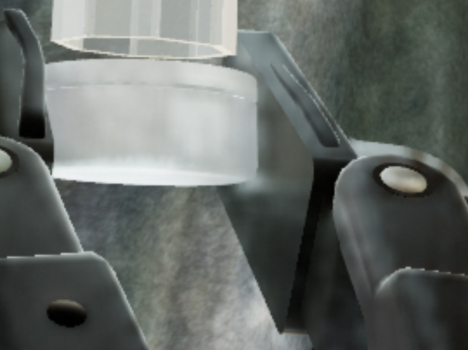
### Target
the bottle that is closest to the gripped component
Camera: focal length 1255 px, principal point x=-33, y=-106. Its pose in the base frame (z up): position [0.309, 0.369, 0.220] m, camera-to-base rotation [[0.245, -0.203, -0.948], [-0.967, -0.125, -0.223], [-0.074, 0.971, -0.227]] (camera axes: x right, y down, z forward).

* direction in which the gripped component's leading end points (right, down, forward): [0.05, -0.96, 0.29]

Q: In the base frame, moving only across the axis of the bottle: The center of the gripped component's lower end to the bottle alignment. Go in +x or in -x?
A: -x

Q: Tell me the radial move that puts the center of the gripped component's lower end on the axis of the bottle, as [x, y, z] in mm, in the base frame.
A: [-1.4, -1.0, 0.0]

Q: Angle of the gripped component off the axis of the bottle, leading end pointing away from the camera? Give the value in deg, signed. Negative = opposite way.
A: 3

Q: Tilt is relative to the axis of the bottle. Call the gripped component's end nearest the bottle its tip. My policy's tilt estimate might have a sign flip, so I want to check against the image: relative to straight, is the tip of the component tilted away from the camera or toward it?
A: The tip is tilted away from the camera.
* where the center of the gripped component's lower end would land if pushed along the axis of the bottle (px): x=140, y=46

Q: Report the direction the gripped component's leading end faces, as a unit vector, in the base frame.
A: [-0.06, 0.01, -1.00]

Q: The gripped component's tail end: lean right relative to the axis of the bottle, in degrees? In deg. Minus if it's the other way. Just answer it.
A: 2
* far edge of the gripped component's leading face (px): x=139, y=93
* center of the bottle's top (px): x=144, y=48
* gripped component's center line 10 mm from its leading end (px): x=138, y=158
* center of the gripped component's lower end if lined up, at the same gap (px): x=142, y=79
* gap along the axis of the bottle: 3.9 mm
